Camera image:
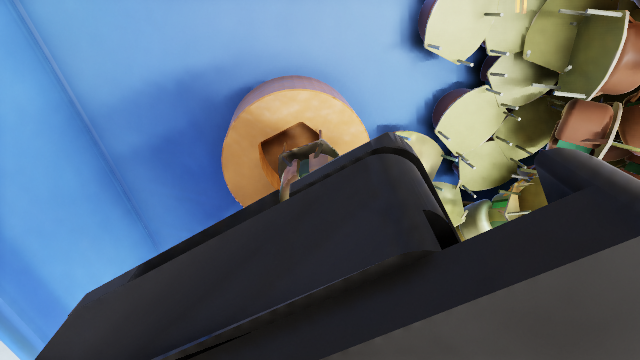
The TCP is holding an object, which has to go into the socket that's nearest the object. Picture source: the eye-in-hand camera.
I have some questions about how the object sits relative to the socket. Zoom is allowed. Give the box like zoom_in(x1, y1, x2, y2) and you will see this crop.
zoom_in(210, 90, 390, 270)
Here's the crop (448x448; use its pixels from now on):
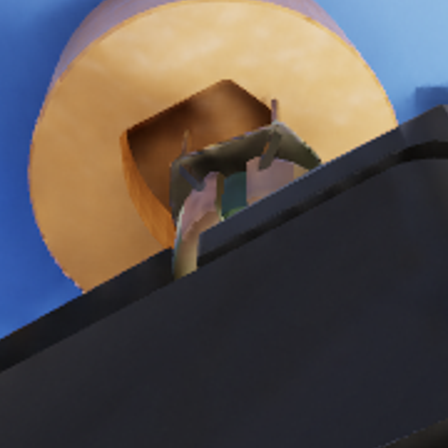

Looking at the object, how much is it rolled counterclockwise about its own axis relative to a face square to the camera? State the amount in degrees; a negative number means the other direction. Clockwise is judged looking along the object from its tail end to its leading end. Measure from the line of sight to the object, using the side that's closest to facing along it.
20.0

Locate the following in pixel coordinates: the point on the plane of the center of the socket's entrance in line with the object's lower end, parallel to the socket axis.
[260, 183]

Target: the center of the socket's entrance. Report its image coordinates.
[220, 186]

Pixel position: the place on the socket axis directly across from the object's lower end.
[221, 189]

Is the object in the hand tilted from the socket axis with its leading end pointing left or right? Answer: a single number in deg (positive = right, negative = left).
6.3

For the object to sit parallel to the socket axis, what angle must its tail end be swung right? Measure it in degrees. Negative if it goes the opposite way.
6.3

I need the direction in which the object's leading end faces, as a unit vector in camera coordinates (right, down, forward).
[-0.02, -0.50, 0.87]

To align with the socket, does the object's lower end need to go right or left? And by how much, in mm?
7 mm left

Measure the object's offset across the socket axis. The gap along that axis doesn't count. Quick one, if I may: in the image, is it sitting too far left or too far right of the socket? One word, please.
right

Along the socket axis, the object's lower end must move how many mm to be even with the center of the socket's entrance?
1 mm

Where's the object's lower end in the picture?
[261, 187]

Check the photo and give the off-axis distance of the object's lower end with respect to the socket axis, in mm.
7

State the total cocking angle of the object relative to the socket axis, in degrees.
6.5
